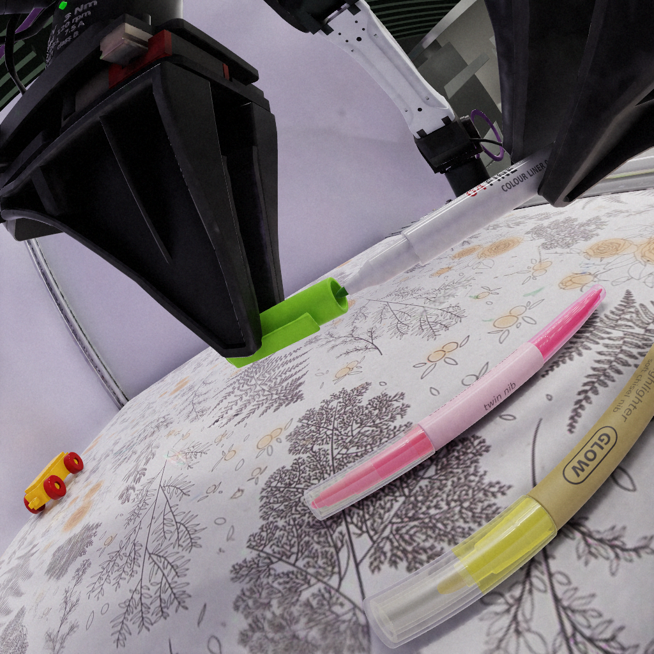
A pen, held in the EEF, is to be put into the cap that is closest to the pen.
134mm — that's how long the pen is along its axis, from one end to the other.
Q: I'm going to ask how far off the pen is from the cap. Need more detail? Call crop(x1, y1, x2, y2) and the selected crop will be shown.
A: crop(280, 210, 430, 360)
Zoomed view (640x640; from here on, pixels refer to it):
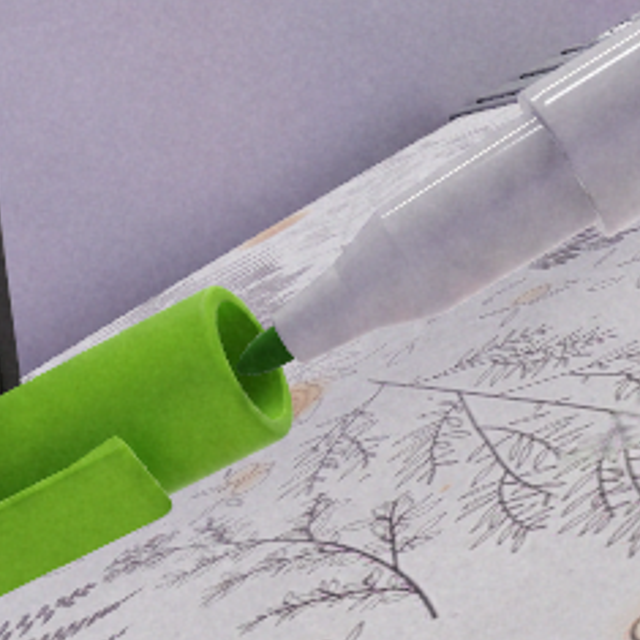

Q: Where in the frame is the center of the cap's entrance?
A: (250, 360)

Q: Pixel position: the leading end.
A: (237, 371)

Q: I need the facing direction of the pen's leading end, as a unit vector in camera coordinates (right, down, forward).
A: [-0.83, 0.51, 0.23]

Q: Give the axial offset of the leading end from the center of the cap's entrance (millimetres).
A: 0.6

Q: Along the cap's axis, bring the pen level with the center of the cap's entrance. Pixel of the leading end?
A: (228, 375)

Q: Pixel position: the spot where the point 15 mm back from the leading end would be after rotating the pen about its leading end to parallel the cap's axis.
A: (453, 265)

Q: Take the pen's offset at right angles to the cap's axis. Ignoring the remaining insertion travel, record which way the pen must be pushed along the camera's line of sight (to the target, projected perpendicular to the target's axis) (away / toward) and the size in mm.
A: Away, 5.3 mm

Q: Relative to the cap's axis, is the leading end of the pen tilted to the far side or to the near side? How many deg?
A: 9° to the near side

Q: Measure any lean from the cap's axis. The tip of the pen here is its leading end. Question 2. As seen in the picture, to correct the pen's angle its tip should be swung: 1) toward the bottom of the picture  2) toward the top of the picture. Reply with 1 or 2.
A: 2
